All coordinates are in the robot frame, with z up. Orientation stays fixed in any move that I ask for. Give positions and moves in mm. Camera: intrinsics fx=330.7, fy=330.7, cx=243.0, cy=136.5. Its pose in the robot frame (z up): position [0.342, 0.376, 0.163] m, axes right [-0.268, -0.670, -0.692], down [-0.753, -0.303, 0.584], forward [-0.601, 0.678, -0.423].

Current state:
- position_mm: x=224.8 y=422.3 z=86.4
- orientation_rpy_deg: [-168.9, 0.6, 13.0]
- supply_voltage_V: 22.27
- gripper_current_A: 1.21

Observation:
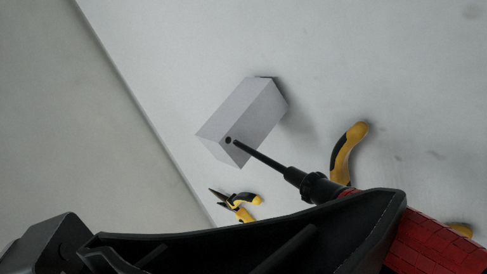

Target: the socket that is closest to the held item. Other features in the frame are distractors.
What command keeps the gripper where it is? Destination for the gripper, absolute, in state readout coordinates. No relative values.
x=224.8 y=422.3 z=86.4
